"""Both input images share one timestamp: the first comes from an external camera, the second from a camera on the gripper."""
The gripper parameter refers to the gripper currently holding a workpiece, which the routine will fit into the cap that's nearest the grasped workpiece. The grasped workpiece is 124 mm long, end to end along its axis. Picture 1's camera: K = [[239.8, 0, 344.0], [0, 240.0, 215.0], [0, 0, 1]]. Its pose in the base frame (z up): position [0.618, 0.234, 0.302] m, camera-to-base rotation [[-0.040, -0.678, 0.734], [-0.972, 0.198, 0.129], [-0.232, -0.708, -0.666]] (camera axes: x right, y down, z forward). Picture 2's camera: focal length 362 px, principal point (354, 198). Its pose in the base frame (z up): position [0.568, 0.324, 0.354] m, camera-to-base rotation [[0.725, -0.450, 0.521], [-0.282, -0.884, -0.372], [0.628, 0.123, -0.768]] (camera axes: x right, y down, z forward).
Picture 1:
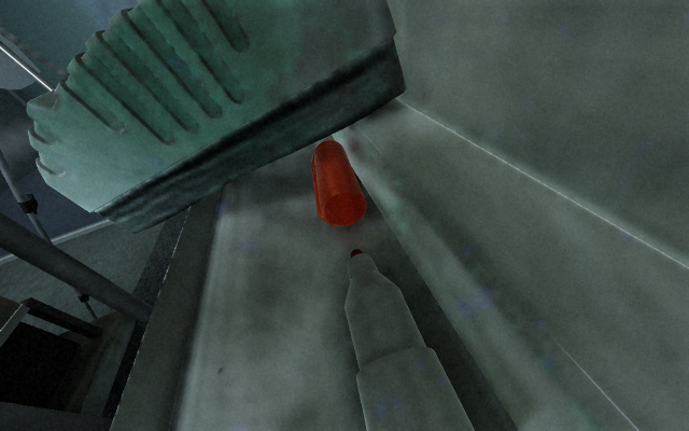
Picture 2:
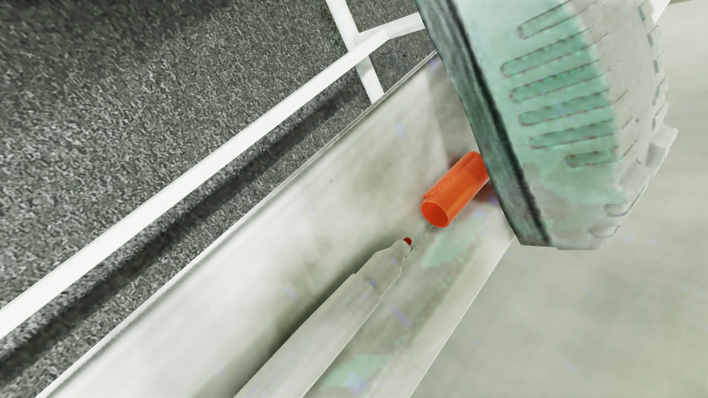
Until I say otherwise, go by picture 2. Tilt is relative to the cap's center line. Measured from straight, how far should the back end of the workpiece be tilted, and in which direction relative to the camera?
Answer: 3°, toward the camera

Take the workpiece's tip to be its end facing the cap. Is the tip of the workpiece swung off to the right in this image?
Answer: No.

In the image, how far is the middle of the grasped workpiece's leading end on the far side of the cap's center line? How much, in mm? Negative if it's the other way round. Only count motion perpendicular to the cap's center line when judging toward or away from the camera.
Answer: 0
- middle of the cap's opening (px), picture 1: (344, 209)
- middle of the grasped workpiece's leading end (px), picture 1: (355, 251)
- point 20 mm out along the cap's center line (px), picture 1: (356, 253)
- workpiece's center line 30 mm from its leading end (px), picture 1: (395, 365)
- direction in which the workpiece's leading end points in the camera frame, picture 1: [-0.22, -0.63, 0.75]
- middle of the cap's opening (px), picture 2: (434, 214)
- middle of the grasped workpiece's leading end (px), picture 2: (409, 239)
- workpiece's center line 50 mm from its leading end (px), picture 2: (332, 325)
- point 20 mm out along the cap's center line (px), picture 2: (408, 241)
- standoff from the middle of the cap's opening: 19 mm
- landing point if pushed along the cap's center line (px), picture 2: (433, 214)
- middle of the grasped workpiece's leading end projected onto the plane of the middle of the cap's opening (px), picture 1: (344, 210)
